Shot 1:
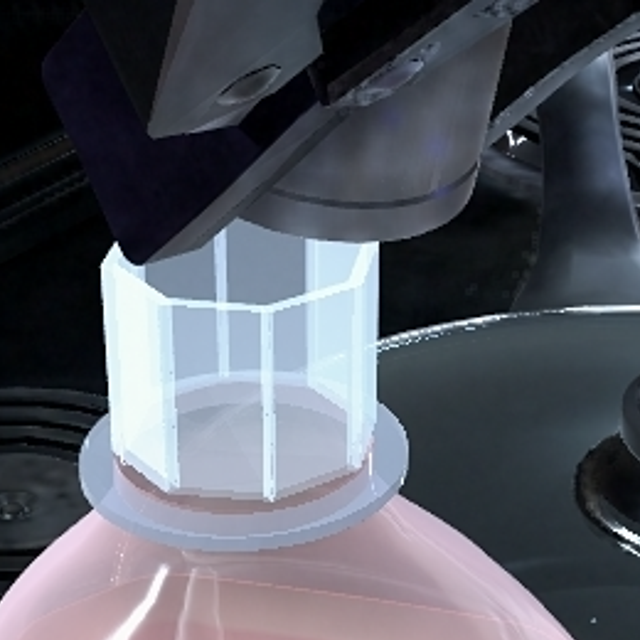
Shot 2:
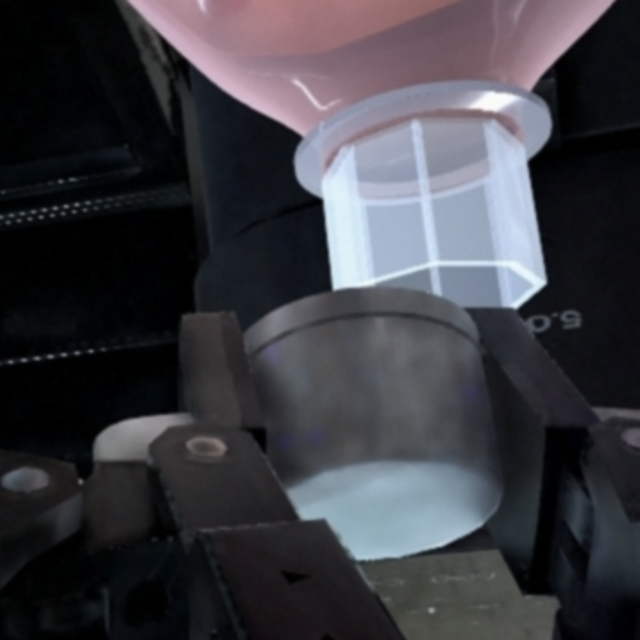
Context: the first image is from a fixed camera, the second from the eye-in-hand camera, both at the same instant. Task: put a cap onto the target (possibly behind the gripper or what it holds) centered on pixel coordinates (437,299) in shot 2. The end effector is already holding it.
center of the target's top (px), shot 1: (241,250)
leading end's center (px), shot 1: (316,153)
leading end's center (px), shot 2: (351,352)
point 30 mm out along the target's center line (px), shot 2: (470,525)
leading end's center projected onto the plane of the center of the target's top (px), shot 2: (346,310)
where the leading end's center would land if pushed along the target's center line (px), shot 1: (315,210)

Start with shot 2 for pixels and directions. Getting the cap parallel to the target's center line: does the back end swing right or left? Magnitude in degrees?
left, 2°

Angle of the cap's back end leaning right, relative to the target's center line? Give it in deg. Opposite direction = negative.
2

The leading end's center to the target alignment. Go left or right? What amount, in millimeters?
right, 11.7 mm

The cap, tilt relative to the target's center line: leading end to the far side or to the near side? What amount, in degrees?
far side, 14°

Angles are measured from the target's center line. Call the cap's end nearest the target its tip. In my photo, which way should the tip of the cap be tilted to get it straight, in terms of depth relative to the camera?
Toward the camera

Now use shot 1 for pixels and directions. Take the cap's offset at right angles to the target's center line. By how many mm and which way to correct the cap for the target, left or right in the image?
7.2 mm left
